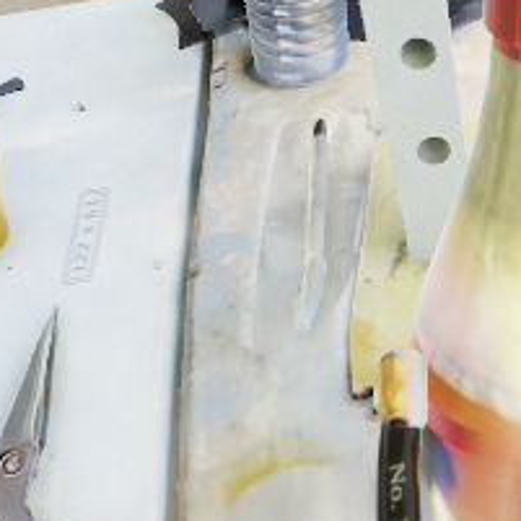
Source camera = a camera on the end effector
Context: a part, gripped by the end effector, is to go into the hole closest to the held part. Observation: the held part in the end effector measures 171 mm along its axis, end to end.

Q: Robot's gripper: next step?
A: Swing the part's tail end 3.4 deg further from the camera, pivoting on its leading end. Shift the part 0.0082 m to the right. Then push it straight in.

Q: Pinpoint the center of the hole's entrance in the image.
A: (418, 53)

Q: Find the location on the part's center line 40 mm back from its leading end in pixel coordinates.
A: (408, 493)

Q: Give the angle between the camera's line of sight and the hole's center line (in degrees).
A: 29.3 deg

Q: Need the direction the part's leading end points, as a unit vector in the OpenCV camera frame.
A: [-0.03, -0.67, 0.74]

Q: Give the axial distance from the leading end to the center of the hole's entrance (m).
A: 0.1533 m

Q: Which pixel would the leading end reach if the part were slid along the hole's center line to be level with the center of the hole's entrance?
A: (396, 53)

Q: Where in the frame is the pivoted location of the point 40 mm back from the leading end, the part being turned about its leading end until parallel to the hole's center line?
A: (405, 500)

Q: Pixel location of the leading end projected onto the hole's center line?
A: (435, 362)
